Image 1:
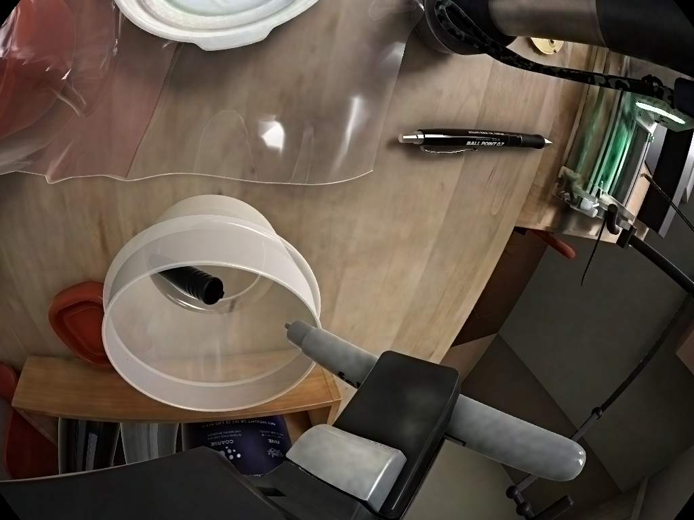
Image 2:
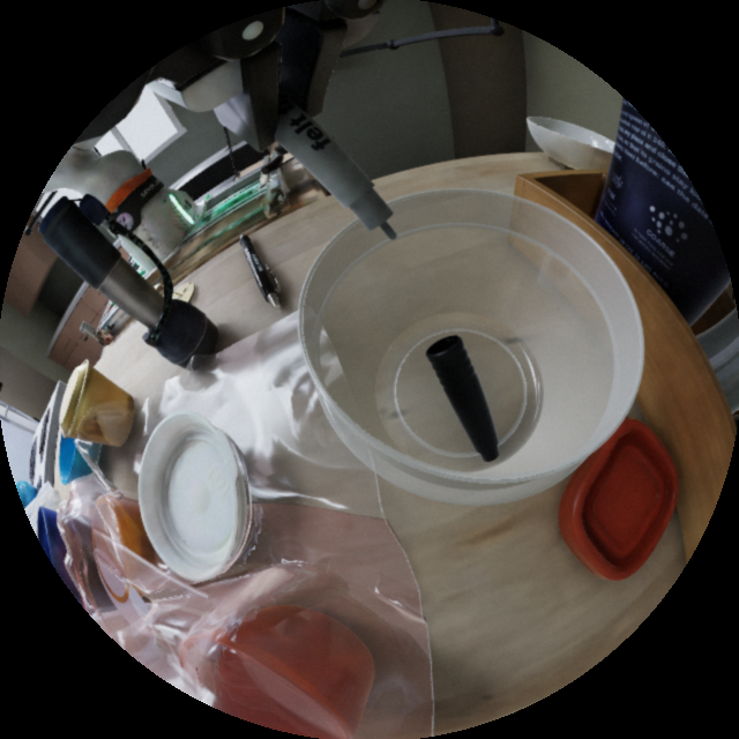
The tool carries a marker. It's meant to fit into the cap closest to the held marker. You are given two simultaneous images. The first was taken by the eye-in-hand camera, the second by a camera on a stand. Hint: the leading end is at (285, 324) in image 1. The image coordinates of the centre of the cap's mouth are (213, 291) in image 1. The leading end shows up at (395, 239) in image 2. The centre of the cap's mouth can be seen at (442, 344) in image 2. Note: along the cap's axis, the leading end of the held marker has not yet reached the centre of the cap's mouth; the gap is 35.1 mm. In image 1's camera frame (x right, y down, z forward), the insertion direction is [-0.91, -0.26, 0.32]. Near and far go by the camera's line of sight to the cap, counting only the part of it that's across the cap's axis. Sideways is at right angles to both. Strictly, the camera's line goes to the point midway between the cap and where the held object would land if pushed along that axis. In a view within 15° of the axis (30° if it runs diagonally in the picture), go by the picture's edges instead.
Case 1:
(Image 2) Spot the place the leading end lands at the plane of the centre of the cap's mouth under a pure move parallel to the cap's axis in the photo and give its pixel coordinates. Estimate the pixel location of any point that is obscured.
(448, 337)
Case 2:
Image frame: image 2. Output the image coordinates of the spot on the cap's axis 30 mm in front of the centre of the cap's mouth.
(395, 257)
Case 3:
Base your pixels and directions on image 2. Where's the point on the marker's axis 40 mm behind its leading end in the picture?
(306, 140)
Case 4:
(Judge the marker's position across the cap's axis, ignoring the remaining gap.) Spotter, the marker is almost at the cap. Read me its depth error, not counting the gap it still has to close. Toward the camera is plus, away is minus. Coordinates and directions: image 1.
-5 mm
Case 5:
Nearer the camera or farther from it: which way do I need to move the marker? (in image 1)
Nearer the camera.
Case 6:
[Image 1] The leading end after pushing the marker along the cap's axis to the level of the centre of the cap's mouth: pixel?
(220, 294)
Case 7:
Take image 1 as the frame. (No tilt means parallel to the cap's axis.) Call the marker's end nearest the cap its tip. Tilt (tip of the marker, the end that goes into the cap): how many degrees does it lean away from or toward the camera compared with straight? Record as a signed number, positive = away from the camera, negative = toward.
22°
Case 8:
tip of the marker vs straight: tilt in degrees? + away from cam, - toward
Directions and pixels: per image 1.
+22°
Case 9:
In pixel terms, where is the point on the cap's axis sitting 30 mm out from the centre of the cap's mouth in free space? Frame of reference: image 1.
(268, 317)
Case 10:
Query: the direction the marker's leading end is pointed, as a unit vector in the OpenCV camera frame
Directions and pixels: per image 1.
[-0.72, -0.20, 0.67]
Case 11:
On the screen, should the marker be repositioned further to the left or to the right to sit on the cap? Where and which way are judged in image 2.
It should be repositioned further to the left.
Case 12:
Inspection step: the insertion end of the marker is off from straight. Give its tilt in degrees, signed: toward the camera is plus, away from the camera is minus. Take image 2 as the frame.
-22°
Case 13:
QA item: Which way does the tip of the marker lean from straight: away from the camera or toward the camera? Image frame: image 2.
The tip leans 22° away from the camera.
